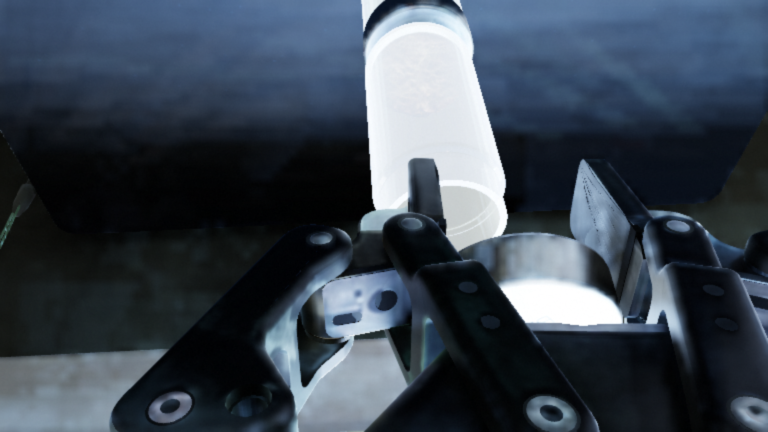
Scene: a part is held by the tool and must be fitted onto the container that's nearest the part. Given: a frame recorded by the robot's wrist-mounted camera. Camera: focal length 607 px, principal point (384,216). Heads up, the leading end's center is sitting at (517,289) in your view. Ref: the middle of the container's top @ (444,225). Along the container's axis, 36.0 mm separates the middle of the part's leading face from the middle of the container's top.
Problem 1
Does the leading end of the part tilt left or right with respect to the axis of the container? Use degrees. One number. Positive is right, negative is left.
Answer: 4
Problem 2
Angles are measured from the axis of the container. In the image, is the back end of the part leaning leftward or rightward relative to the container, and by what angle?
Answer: Leftward, 4°
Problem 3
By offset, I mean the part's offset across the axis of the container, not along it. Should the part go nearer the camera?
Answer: No
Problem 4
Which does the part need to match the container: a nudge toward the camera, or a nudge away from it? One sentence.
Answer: It needs a nudge away from the camera.
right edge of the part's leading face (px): (610,278)
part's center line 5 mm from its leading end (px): (520,306)
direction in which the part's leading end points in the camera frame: [0.02, -0.74, 0.67]
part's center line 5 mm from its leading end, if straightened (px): (521,306)
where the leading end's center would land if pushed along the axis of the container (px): (492,187)
